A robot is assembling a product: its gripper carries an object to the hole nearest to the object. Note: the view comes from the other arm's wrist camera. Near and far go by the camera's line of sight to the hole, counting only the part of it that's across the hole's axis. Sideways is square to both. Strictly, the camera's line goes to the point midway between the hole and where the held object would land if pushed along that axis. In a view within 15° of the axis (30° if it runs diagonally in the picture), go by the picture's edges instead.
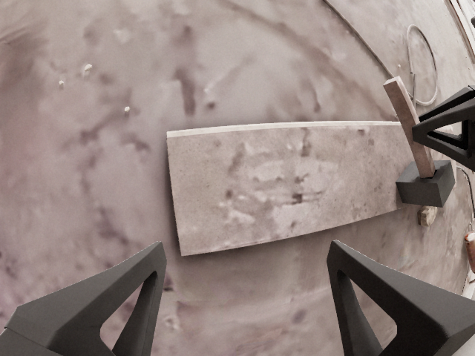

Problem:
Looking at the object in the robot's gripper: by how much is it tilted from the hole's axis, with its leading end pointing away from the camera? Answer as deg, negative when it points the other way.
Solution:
1

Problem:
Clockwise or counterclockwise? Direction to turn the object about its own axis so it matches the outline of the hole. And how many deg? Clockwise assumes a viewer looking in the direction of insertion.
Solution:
Can't tell exactly from this view: probably between 28° clockwise and 4° counterclockwise. A closer look or another angle would help.

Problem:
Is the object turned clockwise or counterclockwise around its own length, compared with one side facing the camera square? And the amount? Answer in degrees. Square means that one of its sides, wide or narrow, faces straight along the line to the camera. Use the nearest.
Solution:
Unclear from this view: somewhere between 43° clockwise and 11° clockwise. I'd look again from closer, or from another side.

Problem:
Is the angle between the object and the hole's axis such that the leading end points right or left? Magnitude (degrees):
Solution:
1° right

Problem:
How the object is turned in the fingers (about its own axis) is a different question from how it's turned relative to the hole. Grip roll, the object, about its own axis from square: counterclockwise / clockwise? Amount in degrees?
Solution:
Can't tell exactly from this view: probably between 44° clockwise and 12° clockwise. A closer look or another angle would help.

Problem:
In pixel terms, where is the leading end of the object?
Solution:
(428, 173)

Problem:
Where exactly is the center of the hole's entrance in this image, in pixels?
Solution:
(428, 173)

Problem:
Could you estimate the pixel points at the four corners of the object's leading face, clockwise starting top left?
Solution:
(423, 170), (435, 168), (433, 177), (420, 178)

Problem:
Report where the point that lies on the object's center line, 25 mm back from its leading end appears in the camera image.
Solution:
(421, 153)

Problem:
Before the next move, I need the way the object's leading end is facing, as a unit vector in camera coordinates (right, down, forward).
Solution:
[0.55, 0.81, 0.19]

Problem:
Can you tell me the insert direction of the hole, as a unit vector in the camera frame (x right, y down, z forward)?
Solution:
[0.54, 0.83, 0.18]

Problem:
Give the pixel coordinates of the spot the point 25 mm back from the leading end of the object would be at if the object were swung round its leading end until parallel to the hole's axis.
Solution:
(422, 153)
